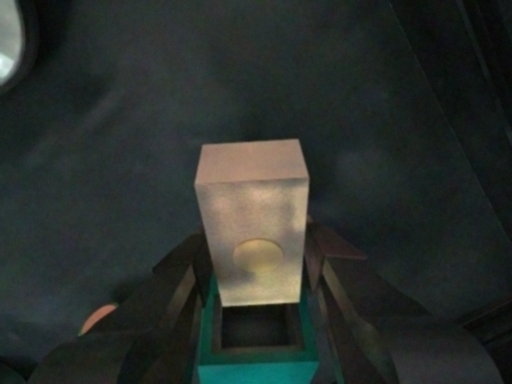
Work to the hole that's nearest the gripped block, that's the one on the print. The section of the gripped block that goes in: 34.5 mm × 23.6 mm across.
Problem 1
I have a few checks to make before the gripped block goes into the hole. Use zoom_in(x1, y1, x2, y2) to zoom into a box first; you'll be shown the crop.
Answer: zoom_in(140, 104, 420, 384)
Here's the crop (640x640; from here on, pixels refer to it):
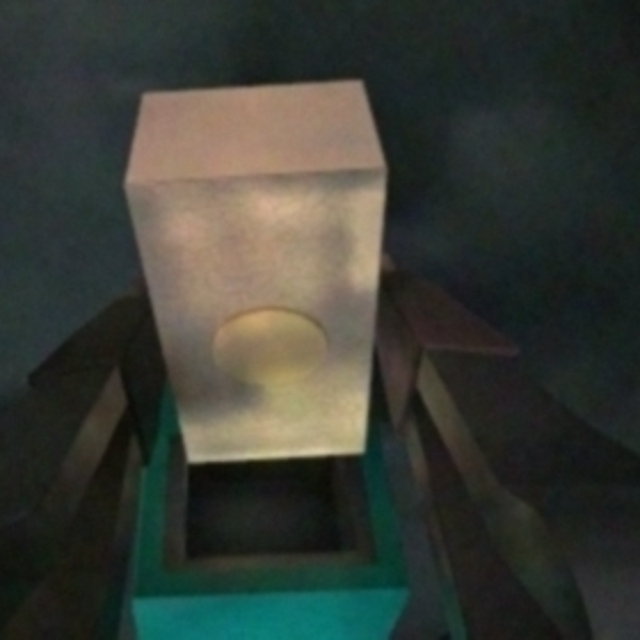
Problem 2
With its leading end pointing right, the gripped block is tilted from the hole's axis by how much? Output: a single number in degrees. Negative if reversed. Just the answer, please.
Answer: 6
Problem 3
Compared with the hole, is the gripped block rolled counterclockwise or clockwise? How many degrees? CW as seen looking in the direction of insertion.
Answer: 1° clockwise
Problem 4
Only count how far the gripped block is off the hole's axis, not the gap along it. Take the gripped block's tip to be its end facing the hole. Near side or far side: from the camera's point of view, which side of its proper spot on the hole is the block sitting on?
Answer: Far side
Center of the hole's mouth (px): x=267, y=494
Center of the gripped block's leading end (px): x=274, y=406
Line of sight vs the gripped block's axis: 34°
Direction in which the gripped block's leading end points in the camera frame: [0.05, 0.77, 0.64]
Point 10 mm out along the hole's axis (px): x=270, y=471
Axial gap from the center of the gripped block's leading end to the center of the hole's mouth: 17.9 mm
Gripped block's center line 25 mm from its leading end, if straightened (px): x=283, y=329
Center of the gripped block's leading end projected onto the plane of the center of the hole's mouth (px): x=269, y=451
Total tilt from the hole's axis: 6°
